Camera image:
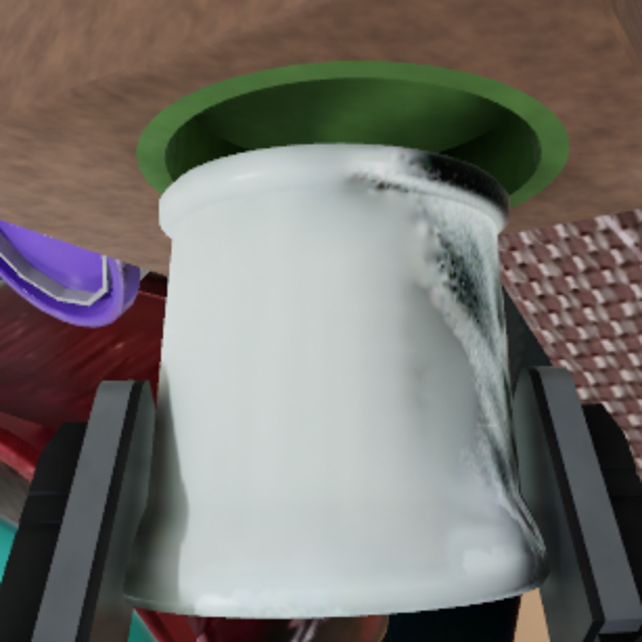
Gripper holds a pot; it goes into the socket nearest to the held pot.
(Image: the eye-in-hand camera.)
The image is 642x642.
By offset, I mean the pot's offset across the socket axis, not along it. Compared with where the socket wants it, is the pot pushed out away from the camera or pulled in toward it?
Pushed out
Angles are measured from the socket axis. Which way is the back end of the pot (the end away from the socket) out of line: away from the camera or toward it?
Away from the camera
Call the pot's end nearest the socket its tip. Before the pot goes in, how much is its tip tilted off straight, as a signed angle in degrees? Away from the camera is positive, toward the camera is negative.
-4°
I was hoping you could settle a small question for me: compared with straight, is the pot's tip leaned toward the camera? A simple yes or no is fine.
Yes
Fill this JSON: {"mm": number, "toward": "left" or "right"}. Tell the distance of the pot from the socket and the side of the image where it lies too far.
{"mm": 3.4, "toward": "left"}
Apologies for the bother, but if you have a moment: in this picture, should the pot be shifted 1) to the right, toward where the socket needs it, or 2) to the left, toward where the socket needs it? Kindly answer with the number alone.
1
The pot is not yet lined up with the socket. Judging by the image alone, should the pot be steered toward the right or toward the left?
Toward the right
